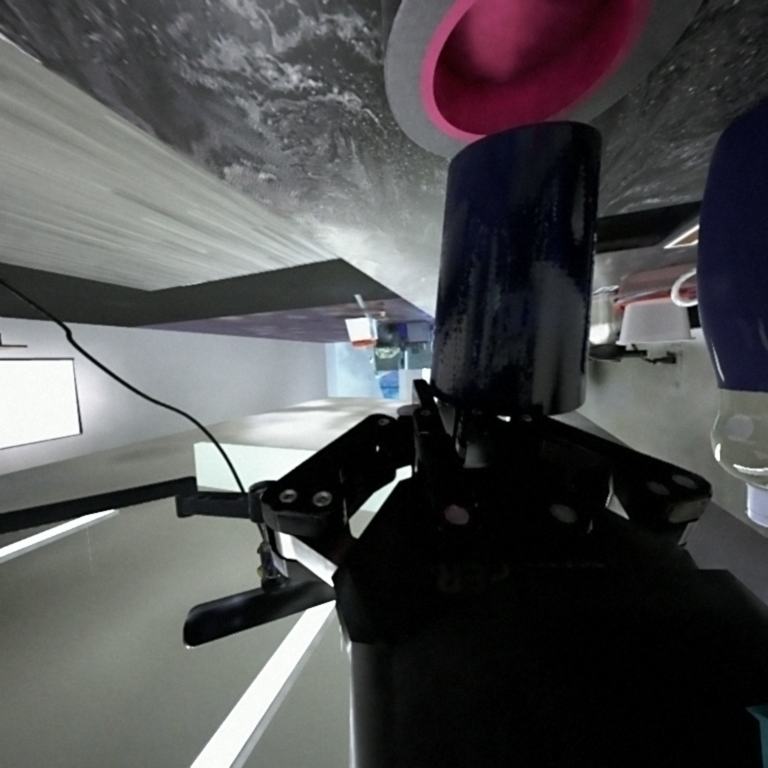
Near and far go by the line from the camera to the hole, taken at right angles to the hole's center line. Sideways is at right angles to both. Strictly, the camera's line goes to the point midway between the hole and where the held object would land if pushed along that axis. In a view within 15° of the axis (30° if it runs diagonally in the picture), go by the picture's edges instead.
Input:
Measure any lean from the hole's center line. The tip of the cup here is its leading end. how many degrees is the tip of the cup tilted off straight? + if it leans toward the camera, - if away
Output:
+12°
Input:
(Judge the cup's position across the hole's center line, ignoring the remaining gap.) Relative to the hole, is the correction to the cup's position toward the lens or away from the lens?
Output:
Toward the lens
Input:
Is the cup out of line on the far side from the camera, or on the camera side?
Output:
On the far side from the camera, 16.6 mm.
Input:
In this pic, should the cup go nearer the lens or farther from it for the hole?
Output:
Nearer
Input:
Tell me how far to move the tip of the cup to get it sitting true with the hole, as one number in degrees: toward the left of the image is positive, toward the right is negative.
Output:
5°
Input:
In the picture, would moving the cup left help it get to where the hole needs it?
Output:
No
